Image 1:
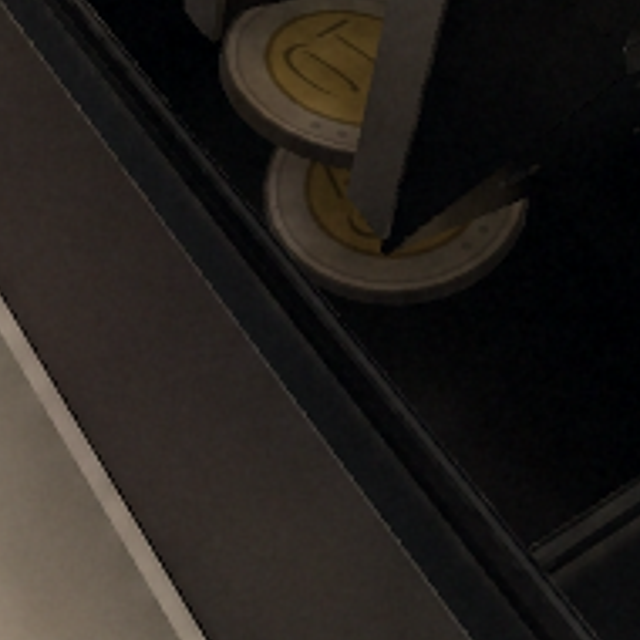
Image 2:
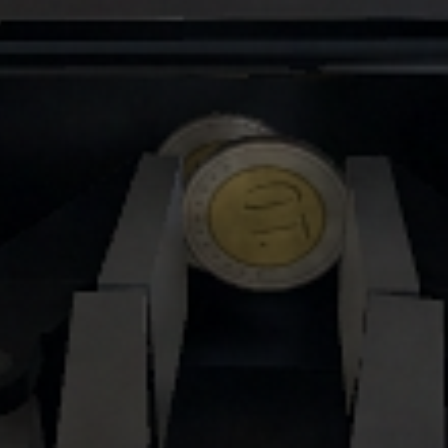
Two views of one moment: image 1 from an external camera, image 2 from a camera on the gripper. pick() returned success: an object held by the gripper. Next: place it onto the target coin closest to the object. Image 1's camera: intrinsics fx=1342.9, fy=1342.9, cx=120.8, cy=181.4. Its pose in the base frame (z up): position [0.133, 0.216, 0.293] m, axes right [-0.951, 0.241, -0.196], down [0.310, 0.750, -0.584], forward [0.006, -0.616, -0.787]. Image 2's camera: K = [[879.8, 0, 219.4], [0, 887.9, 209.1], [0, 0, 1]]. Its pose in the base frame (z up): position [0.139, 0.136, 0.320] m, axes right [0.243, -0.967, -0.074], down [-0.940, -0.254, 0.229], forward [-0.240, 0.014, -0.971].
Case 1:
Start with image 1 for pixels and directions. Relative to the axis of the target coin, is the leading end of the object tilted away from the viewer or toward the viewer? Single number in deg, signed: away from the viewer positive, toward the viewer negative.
-10.0
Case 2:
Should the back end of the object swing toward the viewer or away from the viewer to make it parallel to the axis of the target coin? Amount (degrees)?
toward, 10.0°
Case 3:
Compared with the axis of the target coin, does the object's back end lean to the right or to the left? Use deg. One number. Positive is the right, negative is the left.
15.2
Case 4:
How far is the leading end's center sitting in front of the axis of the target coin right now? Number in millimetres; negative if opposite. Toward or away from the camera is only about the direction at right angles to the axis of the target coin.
-6.2
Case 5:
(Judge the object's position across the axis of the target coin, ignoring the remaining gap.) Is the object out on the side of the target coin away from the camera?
Yes
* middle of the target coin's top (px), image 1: (393, 182)
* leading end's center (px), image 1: (351, 79)
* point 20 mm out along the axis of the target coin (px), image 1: (385, 54)
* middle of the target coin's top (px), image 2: (224, 196)
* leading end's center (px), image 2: (266, 212)
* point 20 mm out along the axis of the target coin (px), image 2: (215, 226)
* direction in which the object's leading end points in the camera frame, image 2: [0.06, -0.52, 0.85]
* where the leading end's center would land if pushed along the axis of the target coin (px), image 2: (267, 199)
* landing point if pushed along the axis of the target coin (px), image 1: (357, 137)
